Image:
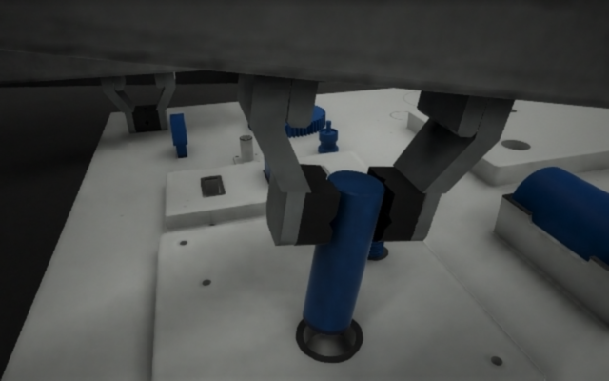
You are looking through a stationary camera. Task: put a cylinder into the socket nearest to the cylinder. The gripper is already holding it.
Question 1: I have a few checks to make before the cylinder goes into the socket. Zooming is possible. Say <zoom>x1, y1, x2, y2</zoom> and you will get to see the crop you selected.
<zoom>200, 121, 460, 381</zoom>
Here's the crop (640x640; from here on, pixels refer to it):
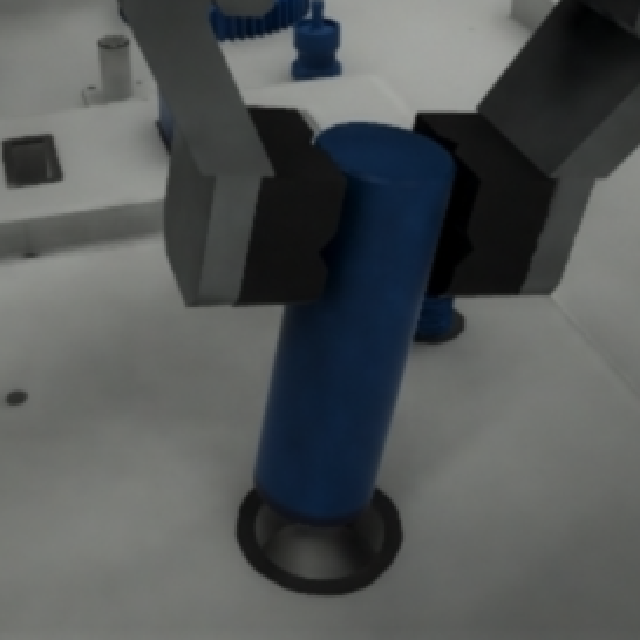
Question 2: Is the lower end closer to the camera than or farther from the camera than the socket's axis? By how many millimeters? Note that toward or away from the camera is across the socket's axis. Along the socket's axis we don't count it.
farther, 3.0 mm
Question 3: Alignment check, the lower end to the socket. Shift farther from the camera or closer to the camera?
closer
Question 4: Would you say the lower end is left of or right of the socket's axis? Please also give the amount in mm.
left, 1.1 mm
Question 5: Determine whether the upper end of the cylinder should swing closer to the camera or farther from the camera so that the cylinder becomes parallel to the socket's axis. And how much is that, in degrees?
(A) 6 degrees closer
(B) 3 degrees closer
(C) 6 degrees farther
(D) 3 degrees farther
B
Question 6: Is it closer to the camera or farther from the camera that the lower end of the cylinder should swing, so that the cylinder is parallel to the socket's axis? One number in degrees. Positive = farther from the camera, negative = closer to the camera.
3
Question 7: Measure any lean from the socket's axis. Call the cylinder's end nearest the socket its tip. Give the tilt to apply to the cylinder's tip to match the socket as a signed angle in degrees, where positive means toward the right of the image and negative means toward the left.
+9°
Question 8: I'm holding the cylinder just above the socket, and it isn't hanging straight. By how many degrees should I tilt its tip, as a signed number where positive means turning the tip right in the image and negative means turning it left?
9°
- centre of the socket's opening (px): [319, 526]
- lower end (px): [311, 485]
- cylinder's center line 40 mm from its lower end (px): [368, 224]
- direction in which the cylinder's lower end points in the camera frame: [-0.14, 0.89, 0.43]
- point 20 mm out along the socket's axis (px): [322, 410]
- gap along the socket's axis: 4.3 mm
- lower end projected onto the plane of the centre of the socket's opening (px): [311, 509]
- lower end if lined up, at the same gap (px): [320, 502]
